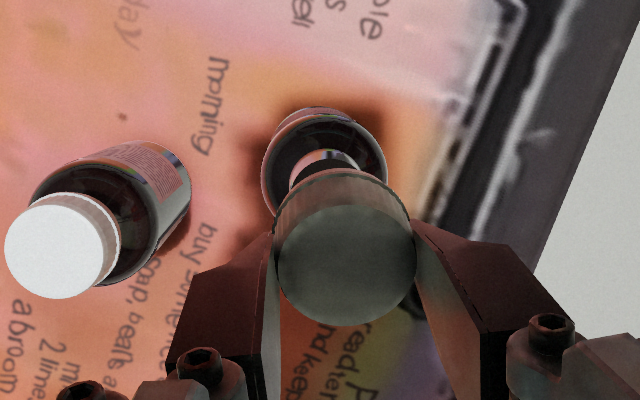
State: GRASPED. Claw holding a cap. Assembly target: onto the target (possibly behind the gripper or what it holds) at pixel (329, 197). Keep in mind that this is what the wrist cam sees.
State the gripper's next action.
Swing the cap's rear end 12° toward the top of the picture, pivoting on its leading end. Then slide it straight on.
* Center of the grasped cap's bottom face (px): (339, 226)
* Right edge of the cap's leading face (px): (402, 225)
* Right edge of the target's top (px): (369, 197)
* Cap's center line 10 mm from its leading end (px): (343, 247)
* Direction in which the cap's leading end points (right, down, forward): [-0.06, -0.40, 0.92]
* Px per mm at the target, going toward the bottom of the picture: 3.6

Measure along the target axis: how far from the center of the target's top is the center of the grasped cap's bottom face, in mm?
Hard to tell when looking along the axis: probably 26 to 44 mm. A side view would help.
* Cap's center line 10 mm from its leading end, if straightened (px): (342, 237)
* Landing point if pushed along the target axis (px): (331, 199)
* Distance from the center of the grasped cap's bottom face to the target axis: 0.7 mm
